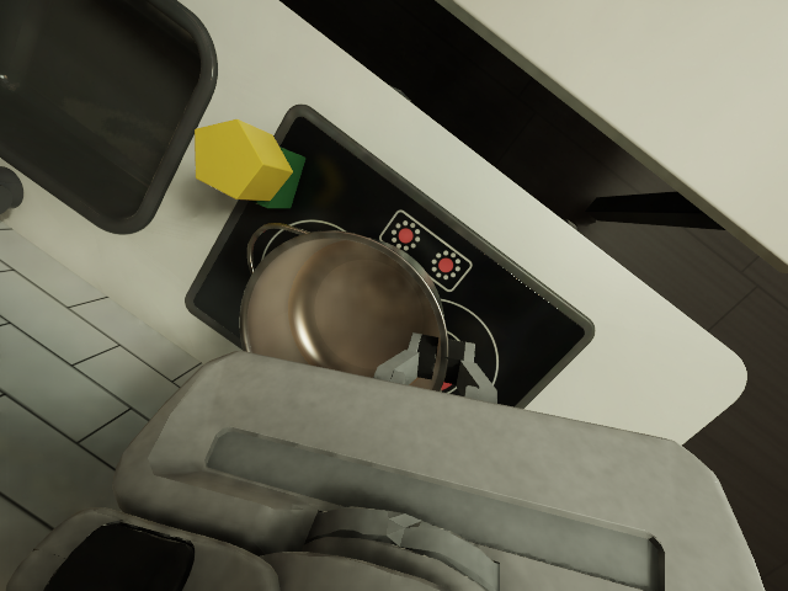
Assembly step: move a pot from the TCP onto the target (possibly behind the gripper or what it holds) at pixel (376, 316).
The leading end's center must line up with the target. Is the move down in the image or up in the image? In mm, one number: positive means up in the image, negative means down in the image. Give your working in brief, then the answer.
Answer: Leading end at [367, 316], target at [376, 316]
Gap along the axis ≈ 34.0 mm
Pushed straight on, it lands at [375, 303]
Its miss has a component of 13.6 px up in the image
Scale that way ≈ 1.23 px/mm
Offset = 13.6 / 1.23 = 11.1 mm
So: -11.1
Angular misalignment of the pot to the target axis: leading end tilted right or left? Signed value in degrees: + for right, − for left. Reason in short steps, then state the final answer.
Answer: Leading end at [367, 316]
50 mm back along its center line: [338, 342]
If it were straight, that would be at [348, 343]
The difference has a component of 10.8 px left
At about 1.78 px/mm, that's 10.8 / 1.78 = 6.1 mm
Its tail end leans asin(6.1 / 50) = 7° that way, so its leading end points right
So: 7
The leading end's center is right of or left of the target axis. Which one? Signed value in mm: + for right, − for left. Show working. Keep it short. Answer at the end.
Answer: Leading end at [367, 316], target at [376, 316]
Gap along the axis ≈ 34.0 mm
Pushed straight on, it lands at [375, 303]
Its miss has a component of 1.1 px left
Scale that way ≈ 1.26 px/mm
Offset = 1.1 / 1.26 = 0.9 mm
So: -0.9
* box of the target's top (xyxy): [191, 112, 588, 482]
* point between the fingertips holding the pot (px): [442, 345]
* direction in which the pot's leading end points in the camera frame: [0.24, -0.23, 0.94]
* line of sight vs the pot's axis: 25°
